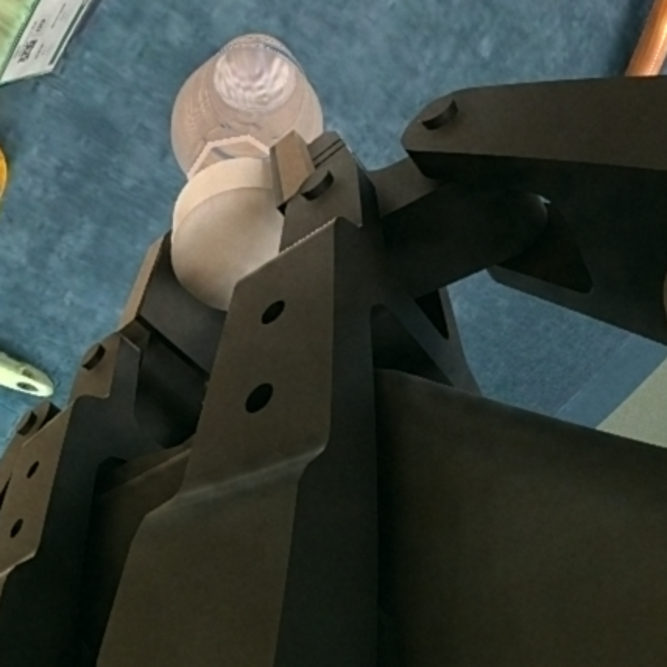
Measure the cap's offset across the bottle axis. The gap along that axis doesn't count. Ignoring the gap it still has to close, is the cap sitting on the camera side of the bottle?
No

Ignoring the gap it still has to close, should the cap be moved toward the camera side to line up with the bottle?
Yes

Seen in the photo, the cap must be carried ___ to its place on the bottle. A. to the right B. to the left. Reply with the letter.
B

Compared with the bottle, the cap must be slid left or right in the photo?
Left

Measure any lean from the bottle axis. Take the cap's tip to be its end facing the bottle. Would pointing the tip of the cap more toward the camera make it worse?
Yes

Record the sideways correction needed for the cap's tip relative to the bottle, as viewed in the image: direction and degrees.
Right, 8°

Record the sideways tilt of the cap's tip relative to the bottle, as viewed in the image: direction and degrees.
Left, 8°
